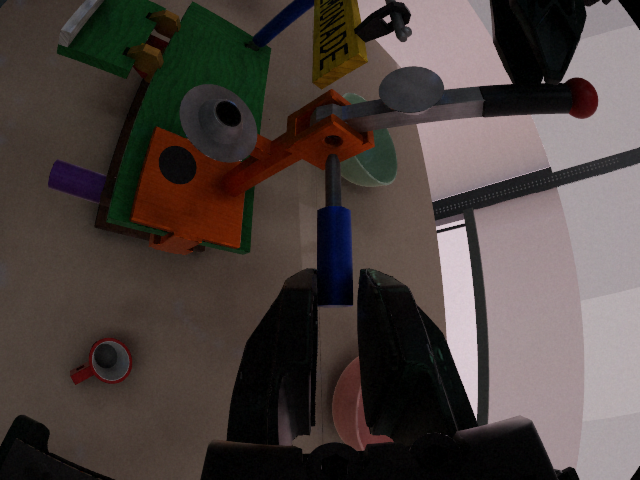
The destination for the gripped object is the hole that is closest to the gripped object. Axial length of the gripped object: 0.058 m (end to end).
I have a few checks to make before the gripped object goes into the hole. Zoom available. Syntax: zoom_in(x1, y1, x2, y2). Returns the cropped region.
zoom_in(270, 110, 400, 240)
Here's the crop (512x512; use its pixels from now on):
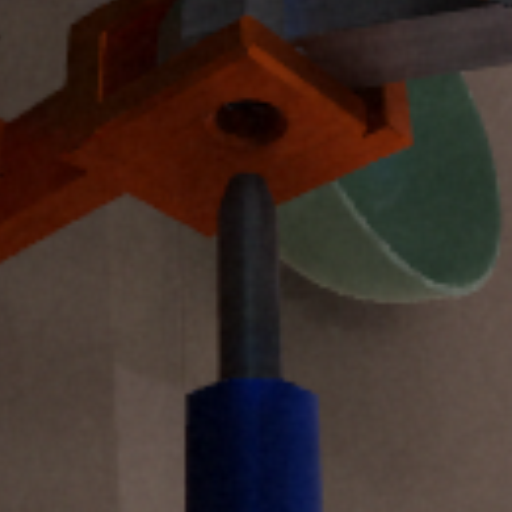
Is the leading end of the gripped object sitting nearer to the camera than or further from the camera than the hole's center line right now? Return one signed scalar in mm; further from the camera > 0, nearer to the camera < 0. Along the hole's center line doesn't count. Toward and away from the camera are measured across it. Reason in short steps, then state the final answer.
Leading end at [246, 179], hole at [247, 123]
Gap along the axis ≈ 3.7 mm
Pushed straight in, it lands at [246, 149]
Its miss has a component of 26.2 px further from the camera
Scale that way ≈ 5.6 px/mm
Offset = 26.2 / 5.6 = 4.7 mm
=> 4.7
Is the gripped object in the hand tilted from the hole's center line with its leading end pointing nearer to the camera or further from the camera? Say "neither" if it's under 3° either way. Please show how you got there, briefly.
If it were straight, the gripped object would be seen about 57° from end-on
It's seen about 57° from end-on
Its tail end leans 57 - 57 = 0°
=> neither
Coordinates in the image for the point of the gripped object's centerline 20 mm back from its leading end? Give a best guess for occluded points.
[250, 359]
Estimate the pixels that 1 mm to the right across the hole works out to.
10.1
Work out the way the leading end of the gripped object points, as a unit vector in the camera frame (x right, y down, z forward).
[0.00, -0.96, 0.29]
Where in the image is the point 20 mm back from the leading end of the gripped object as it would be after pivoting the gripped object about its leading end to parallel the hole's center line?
[250, 359]
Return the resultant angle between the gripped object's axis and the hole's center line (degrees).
0°
